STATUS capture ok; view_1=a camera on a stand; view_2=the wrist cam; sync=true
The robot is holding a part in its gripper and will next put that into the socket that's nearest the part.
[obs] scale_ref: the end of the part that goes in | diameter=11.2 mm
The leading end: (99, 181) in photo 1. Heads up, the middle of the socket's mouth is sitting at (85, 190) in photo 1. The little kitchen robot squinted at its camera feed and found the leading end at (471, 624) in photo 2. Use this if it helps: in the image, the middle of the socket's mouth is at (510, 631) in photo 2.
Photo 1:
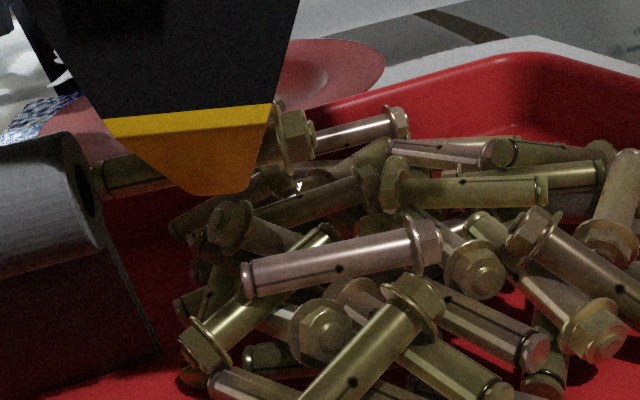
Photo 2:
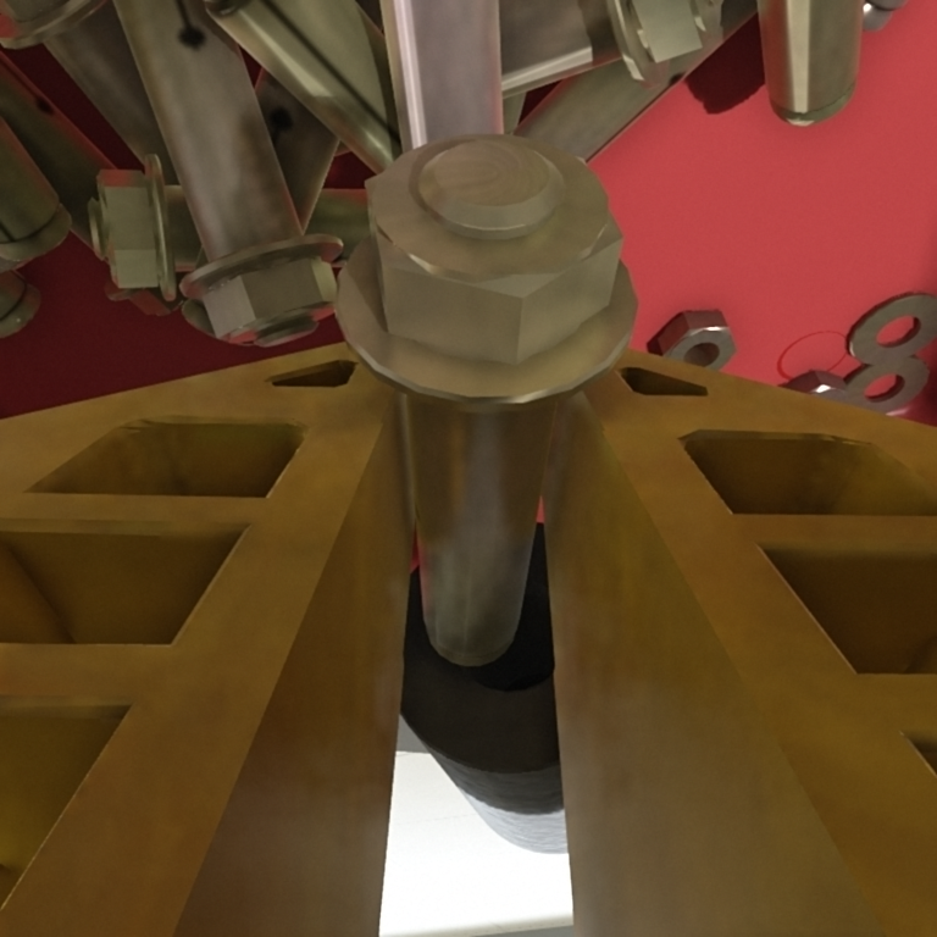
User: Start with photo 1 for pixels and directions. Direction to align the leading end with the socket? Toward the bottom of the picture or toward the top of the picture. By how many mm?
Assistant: down, 1.4 mm
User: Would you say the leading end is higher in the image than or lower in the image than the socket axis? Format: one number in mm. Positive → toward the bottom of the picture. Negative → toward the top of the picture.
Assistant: -1.4
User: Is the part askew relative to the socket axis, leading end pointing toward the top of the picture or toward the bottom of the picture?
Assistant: up
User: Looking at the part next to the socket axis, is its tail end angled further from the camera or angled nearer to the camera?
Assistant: nearer
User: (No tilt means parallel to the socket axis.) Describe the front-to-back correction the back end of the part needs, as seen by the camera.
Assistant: Leaning away from the camera
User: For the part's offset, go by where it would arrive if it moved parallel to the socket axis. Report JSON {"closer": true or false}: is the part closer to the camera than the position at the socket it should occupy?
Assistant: {"closer": false}
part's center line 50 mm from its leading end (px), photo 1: (278, 141)
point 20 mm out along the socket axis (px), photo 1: (159, 171)
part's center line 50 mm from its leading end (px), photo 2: (485, 313)
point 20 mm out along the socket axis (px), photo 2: (483, 551)
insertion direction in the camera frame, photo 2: [0.18, 0.59, 0.79]
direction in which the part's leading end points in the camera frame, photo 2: [-0.02, 0.58, 0.81]
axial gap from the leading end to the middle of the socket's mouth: 3.4 mm
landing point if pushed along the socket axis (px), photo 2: (476, 636)
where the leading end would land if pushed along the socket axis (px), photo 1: (86, 184)
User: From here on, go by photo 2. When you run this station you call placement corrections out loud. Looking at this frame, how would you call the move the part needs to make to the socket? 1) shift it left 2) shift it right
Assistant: 2
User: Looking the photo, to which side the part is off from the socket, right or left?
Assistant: Left
